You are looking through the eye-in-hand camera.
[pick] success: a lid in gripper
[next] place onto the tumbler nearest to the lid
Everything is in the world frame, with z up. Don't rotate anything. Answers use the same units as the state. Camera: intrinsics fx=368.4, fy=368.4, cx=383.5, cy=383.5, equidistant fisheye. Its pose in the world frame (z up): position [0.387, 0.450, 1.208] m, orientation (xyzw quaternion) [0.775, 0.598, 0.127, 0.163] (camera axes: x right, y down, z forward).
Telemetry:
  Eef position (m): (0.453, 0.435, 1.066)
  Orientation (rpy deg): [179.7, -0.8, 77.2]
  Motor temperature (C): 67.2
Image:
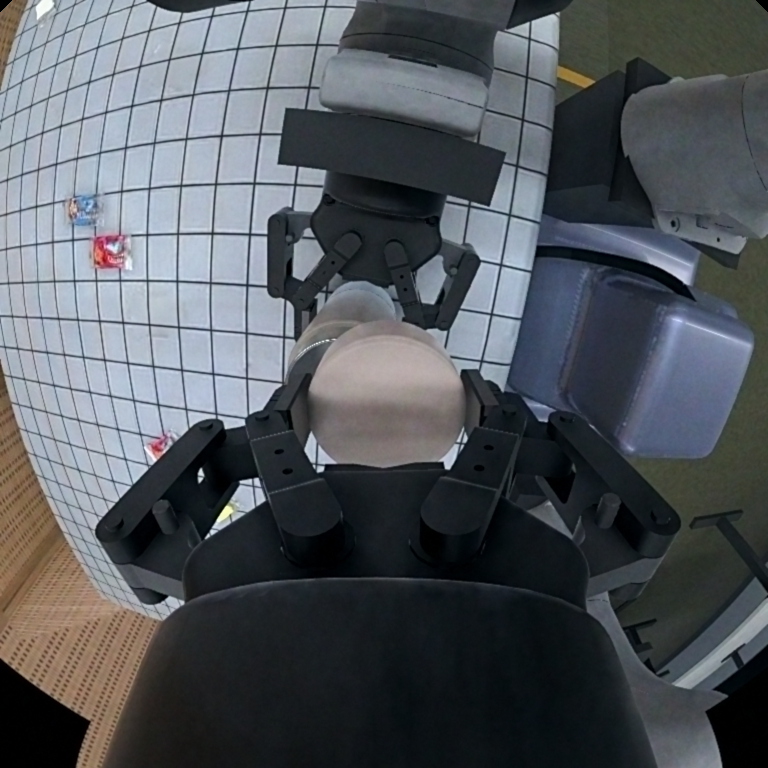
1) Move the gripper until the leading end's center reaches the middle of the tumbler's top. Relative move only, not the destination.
(0.001, -0.023, -0.010)
